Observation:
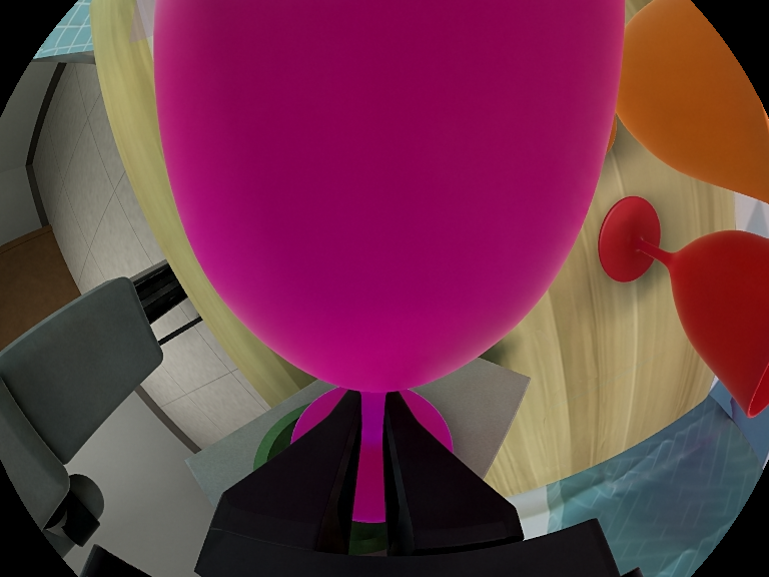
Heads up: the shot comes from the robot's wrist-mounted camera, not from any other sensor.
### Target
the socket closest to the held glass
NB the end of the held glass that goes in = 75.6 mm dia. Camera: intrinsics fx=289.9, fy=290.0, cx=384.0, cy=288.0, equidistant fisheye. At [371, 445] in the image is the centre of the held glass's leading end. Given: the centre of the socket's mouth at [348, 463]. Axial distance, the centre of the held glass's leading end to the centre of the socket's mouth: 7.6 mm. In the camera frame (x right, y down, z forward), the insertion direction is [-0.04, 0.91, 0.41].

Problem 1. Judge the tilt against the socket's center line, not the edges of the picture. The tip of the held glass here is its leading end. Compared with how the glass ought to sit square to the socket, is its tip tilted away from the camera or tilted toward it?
Away from the camera
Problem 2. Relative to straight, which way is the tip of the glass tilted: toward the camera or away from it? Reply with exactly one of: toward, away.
away
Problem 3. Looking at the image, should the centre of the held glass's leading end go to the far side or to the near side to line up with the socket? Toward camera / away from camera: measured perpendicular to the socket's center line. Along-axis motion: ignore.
near side
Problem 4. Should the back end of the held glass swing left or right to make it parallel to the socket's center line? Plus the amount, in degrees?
right, 1 degree
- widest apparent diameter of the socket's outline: 168 px
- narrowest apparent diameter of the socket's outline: 136 px
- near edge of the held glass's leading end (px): [376, 522]
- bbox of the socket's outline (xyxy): [265, 404, 433, 540]
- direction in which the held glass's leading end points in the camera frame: [-0.04, 0.83, 0.56]
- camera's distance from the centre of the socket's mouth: 14.5 cm
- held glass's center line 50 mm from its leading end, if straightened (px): [374, 365]
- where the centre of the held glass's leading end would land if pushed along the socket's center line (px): [371, 454]
